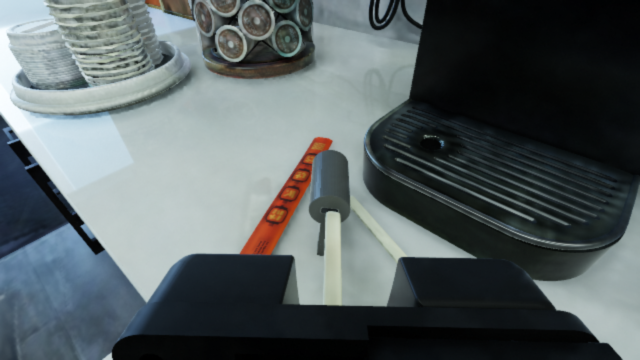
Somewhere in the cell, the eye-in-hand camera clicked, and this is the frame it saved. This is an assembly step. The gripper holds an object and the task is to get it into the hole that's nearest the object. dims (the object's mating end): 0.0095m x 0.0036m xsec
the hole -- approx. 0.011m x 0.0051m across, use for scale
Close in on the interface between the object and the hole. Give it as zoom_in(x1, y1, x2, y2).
zoom_in(270, 180, 370, 280)
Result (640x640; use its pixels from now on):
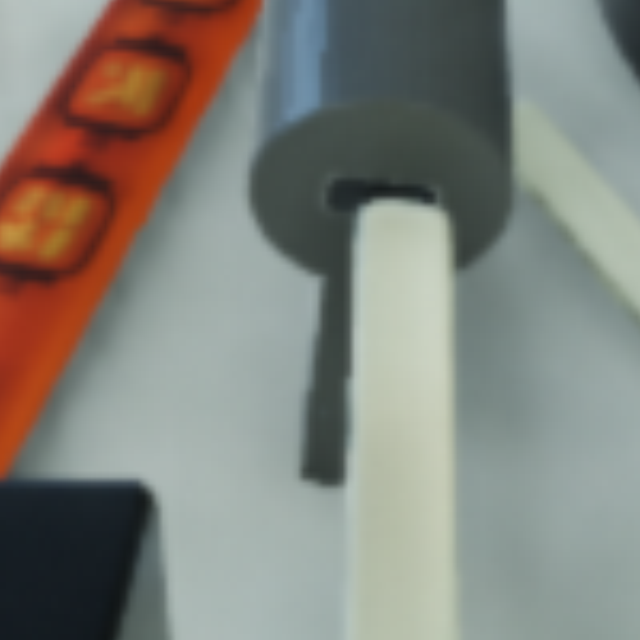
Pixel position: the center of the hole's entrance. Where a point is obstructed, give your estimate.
(380, 199)
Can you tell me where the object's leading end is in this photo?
(403, 207)
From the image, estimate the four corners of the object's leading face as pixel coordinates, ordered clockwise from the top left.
(361, 192), (450, 201), (444, 223), (357, 214)
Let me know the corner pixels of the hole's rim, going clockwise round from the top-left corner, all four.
(330, 175), (437, 187), (430, 222), (324, 210)
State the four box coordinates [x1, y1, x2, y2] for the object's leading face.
[357, 192, 450, 223]
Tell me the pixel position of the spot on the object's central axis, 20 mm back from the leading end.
(402, 377)
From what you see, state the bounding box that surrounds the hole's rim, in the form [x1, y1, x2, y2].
[324, 175, 437, 222]
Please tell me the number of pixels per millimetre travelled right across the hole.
9.8
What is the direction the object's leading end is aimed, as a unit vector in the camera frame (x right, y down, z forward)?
[0.03, -0.72, 0.69]
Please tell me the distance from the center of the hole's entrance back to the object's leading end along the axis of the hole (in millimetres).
3.3
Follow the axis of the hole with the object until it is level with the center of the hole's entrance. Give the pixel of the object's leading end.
(403, 184)
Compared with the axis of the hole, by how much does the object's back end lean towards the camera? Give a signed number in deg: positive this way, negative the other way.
-6
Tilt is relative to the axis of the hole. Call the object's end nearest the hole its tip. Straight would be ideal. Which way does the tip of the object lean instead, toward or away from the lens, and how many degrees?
Toward the lens, 6°
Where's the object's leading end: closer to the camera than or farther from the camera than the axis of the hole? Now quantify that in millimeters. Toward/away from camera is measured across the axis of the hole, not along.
2.2 mm closer
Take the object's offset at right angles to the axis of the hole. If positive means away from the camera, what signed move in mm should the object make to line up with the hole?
+2.2 mm
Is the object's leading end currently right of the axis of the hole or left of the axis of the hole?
right
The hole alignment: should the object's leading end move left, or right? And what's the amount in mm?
2.3 mm left
